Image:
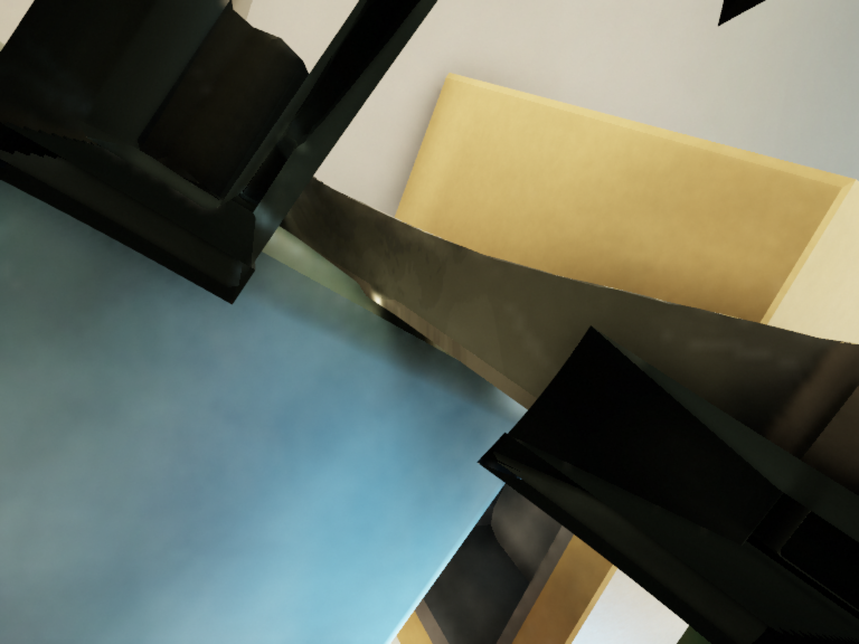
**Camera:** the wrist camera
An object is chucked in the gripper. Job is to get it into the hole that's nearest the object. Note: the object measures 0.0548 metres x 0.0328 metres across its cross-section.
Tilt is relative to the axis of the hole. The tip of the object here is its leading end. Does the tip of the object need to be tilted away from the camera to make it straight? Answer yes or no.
no
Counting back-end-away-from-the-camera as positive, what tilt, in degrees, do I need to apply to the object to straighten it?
15 degrees
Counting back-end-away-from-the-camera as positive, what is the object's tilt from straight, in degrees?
-15 degrees
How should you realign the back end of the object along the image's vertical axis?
Tilt it down
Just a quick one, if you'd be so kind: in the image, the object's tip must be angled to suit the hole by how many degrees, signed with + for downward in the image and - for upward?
-11°
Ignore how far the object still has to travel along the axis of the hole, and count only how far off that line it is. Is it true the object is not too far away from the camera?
No
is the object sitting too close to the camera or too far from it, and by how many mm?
too far from the camera, 0.8 mm
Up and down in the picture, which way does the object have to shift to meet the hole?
Up
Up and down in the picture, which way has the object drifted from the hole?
Down
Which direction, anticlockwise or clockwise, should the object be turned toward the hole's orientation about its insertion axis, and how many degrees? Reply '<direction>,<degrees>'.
clockwise,3
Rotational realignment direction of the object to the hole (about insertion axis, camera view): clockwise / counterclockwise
clockwise
